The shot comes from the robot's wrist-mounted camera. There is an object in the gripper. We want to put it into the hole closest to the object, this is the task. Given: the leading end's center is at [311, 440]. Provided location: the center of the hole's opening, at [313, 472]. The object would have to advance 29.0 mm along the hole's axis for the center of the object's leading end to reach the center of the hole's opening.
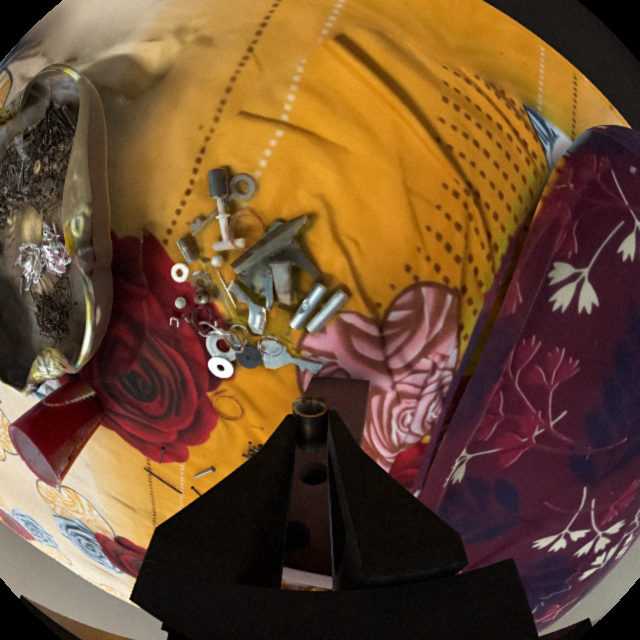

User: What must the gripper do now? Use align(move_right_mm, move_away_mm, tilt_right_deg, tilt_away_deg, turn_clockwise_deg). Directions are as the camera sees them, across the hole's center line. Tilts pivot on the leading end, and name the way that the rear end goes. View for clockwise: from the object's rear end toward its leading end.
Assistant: align(0.0, 4.8, -1, 2, 0)
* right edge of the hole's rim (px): [329, 471]
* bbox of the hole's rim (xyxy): [298, 461, 329, 484]
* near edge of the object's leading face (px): [312, 452]
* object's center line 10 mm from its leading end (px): [311, 423]
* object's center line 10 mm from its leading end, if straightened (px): [310, 423]
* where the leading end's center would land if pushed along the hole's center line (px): [314, 480]
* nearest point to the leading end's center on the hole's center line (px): [311, 432]
